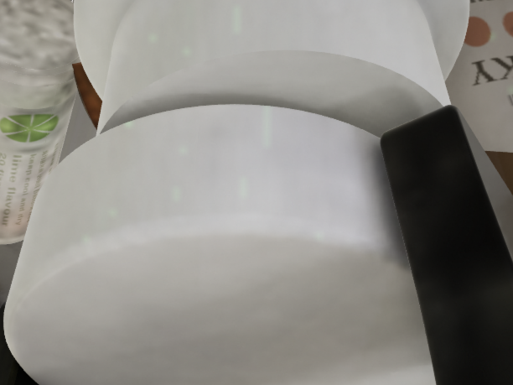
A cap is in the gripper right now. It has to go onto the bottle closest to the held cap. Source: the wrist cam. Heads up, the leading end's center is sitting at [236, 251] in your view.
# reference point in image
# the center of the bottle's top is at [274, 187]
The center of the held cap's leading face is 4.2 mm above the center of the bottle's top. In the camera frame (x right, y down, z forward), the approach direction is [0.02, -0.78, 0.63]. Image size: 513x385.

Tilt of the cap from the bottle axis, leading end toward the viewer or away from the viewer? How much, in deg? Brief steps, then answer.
Leading end at [236, 251]
10 mm back along its center line: [236, 330]
If it were straight, that would be at [236, 333]
The difference has a component of 2.8 px toward the viewer
At about 3.88 px/mm, that's 2.8 / 3.88 = 0.7 mm
Its rear end leans asin(0.7 / 10) = 4° that way, so its leading end points away from the viewer
=> Away, 4 degrees

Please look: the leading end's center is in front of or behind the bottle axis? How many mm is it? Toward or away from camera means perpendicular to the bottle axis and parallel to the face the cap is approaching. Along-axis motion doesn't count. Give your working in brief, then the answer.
Leading end at [236, 251], bottle at [274, 187]
Gap along the axis ≈ 4.2 mm
Pushed straight on, it lands at [236, 220]
Its miss has a component of 32.4 px away from the viewer
Scale that way ≈ 4.88 px/mm
Offset = 32.4 / 4.88 = 6.6 mm
=> Behind, 6.6 mm
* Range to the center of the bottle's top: 7.1 cm
